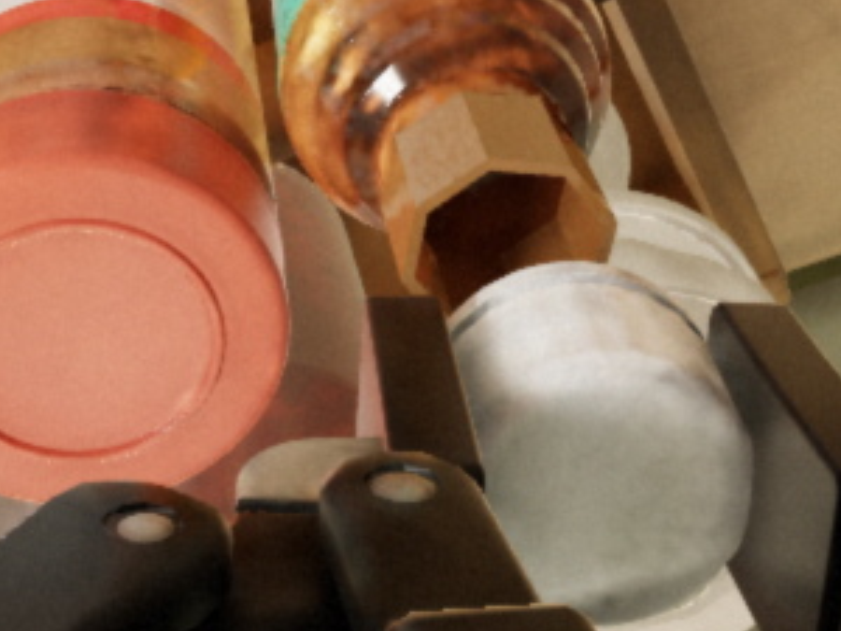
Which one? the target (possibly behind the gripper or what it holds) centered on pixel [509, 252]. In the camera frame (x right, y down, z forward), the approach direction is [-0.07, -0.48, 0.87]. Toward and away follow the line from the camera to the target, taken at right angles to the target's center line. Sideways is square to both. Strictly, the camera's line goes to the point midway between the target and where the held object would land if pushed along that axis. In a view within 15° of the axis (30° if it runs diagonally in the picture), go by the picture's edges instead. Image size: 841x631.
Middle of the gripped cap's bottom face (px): [564, 399]
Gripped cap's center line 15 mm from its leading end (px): [592, 470]
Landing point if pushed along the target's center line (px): [518, 277]
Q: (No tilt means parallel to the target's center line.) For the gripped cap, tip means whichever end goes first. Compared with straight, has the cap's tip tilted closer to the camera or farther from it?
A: Farther from the camera.
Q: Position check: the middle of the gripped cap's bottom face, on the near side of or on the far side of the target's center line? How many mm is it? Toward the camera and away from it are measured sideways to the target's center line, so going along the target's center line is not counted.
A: 3.6 mm to the far side
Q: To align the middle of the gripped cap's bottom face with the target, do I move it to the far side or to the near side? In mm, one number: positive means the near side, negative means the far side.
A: 3.6
